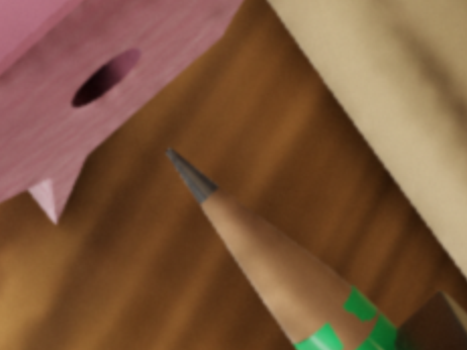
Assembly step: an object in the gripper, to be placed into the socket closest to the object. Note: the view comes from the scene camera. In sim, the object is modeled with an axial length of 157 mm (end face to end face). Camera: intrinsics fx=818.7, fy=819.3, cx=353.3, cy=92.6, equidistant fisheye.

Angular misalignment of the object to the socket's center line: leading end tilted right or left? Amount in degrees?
2 deg left
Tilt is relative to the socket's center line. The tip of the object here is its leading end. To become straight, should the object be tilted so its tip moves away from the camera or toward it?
It should be tilted so its tip moves away from the camera.
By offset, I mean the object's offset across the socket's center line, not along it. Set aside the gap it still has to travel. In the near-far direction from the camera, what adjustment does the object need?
Move it nearer the camera.
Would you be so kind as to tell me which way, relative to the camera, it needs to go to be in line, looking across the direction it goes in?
Toward the camera
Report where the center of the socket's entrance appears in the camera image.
(106, 78)
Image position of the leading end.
(167, 149)
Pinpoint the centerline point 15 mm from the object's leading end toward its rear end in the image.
(275, 265)
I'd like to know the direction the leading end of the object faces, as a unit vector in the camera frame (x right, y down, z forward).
[-0.68, -0.73, -0.02]
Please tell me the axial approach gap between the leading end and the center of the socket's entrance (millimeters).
9
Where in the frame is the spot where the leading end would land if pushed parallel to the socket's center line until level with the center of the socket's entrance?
(111, 81)
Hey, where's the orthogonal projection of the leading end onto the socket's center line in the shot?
(164, 147)
